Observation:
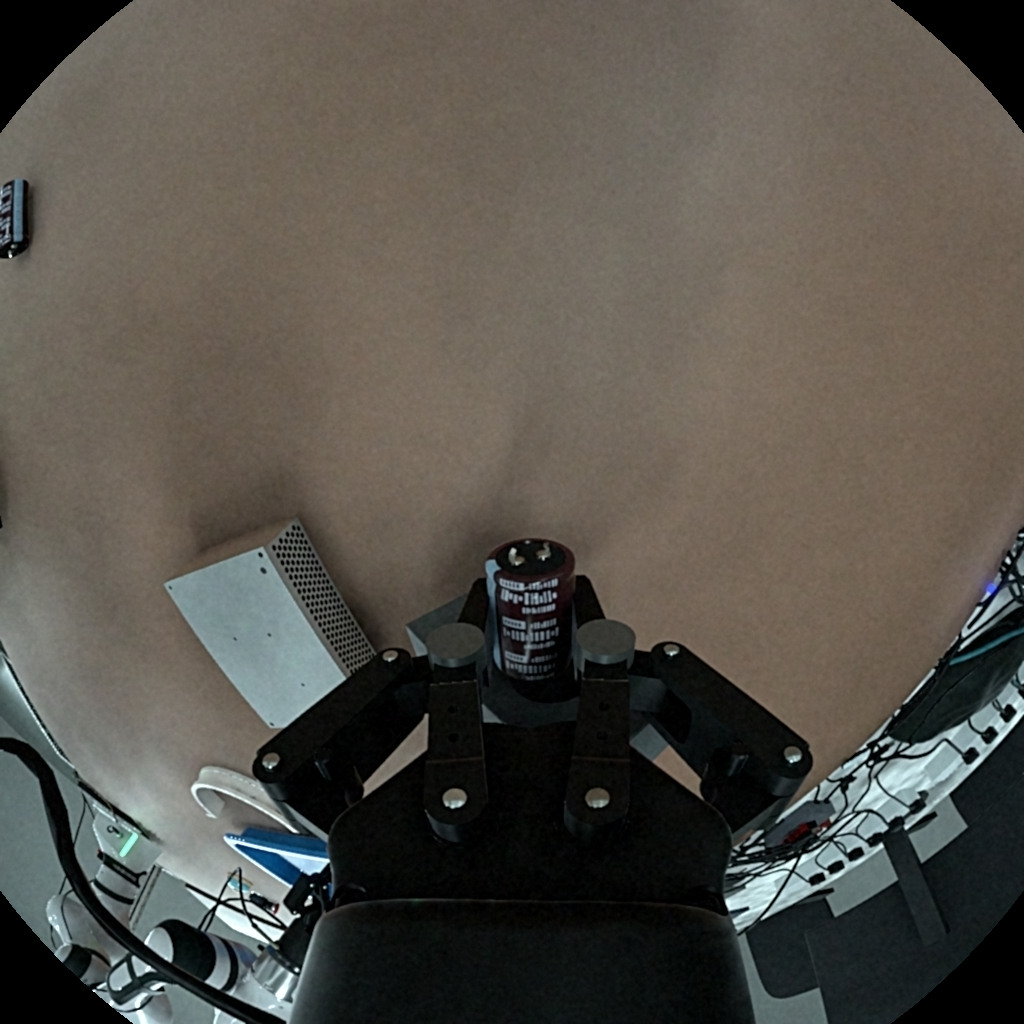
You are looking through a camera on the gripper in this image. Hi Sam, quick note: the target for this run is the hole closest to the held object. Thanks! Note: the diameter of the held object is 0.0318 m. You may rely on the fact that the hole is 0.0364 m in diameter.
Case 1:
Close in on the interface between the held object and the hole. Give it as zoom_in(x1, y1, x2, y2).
zoom_in(430, 550, 650, 770)
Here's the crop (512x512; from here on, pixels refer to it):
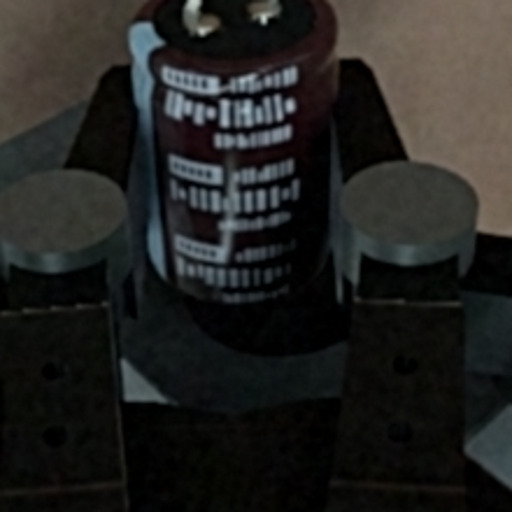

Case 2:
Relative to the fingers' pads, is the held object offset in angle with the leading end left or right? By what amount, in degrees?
0°

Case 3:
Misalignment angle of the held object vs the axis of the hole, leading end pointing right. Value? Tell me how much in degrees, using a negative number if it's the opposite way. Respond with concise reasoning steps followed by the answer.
Leading end at (240, 245)
30 mm back along its center line: (236, 105)
If it were straight, that would be at (215, 107)
The difference has a component of 21.4 px right
At about 6.32 px/mm, that's 21.4 / 6.32 = 3.4 mm
Its tail end leans asin(3.4 / 30) = 7° that way, so its leading end points left
So: -7

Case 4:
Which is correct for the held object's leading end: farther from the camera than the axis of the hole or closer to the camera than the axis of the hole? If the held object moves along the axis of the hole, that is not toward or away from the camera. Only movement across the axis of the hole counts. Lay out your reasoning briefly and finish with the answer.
Leading end at (240, 245), hole at (288, 277)
Gap along the axis ≈ 4.8 mm
Pushed straight in, it lands at (244, 264)
Its miss has a component of 20.7 px farther from the camera
Scale that way ≈ 3.89 px/mm
Offset = 20.7 / 3.89 = 5.3 mm
So: Farther
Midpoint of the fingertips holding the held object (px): (237, 118)
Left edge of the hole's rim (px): (184, 294)
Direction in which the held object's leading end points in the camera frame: [0.05, 0.92, 0.40]
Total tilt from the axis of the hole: 6°
